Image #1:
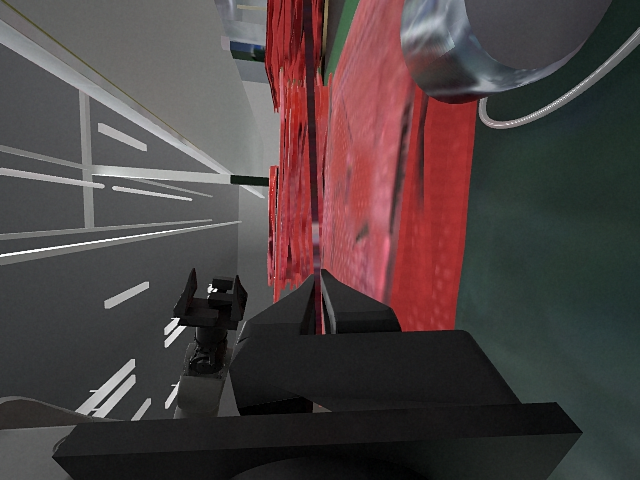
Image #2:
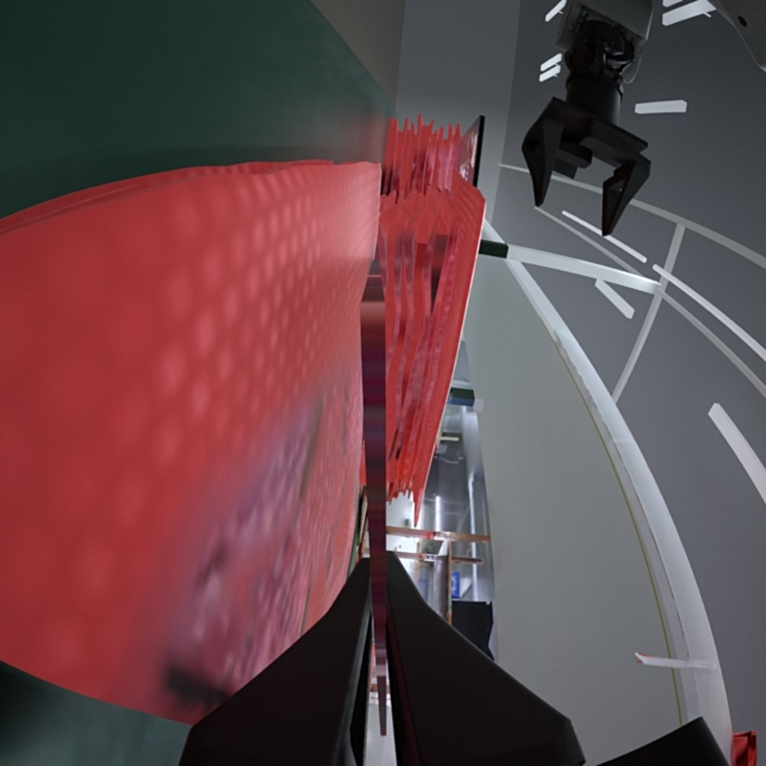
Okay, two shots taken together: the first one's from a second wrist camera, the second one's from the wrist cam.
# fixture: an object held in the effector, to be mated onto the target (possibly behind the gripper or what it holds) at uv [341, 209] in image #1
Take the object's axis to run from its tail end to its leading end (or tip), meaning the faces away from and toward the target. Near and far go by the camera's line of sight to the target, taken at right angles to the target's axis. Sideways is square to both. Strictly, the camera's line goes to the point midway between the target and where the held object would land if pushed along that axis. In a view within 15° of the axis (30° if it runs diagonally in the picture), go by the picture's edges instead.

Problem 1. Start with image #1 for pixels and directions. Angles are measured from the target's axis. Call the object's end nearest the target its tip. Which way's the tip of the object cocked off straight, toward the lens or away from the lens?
Toward
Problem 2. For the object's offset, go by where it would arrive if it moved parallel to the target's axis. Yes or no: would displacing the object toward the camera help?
Yes
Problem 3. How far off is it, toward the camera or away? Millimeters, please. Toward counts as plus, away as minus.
-3 mm
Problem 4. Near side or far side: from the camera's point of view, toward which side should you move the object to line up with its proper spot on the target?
Near side
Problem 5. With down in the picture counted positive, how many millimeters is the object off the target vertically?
-9 mm
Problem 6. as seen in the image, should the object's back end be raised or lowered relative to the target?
it should be raised.
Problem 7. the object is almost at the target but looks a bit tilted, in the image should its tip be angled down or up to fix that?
its tip should be angled down.
